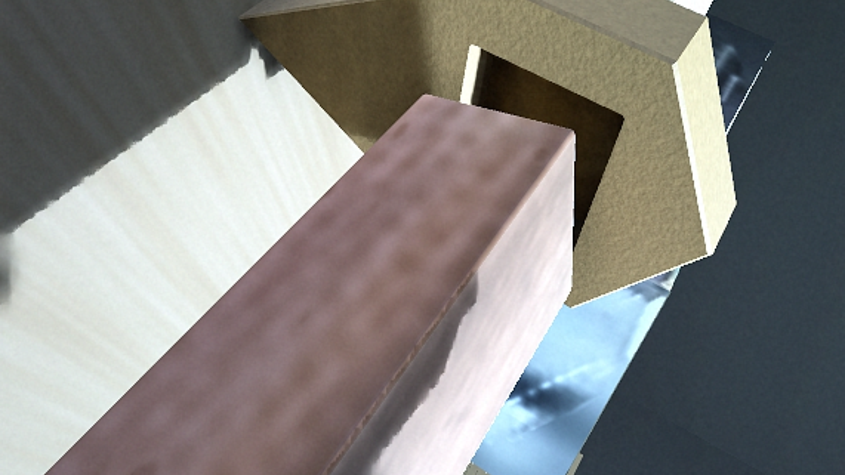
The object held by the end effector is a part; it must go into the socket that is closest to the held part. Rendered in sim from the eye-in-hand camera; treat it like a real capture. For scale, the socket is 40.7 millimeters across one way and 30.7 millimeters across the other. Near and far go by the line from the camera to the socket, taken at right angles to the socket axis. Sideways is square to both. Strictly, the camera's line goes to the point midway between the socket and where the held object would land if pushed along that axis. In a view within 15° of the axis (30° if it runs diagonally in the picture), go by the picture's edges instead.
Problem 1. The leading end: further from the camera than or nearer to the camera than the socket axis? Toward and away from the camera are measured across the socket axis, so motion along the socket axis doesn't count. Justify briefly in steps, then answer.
Leading end at (502, 194), socket at (523, 161)
Gap along the axis ≈ 5.9 mm
Pushed straight in, it lands at (516, 177)
Its miss has a component of 16.4 px further from the camera
Scale that way ≈ 3.57 px/mm
Offset = 16.4 / 3.57 = 4.6 mm
Answer: Further
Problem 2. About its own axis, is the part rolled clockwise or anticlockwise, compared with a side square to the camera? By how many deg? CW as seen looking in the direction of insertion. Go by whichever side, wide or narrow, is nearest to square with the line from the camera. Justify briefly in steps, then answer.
Across its leading end, its midline runs from (435, 175) to (574, 215)
Square to the camera, that would run from (440, 147) to (564, 241)
So it's rolled about 30° anticlockwise
Answer: 30° anticlockwise
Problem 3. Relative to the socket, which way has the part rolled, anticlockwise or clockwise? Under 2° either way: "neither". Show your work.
Across its leading end, its midline runs from (435, 175) to (574, 215)
Matched to the socket, that would run from (435, 161) to (572, 229)
So it's rolled about 14° anticlockwise
Answer: Anticlockwise
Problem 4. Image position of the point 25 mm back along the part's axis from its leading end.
(437, 280)
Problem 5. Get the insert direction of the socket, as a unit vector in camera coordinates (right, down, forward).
[0.49, -0.61, 0.62]
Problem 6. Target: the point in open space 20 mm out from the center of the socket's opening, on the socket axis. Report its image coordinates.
(472, 225)
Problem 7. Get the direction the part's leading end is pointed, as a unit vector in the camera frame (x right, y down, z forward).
[0.47, -0.62, 0.63]
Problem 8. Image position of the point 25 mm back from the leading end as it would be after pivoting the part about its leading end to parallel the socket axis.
(435, 279)
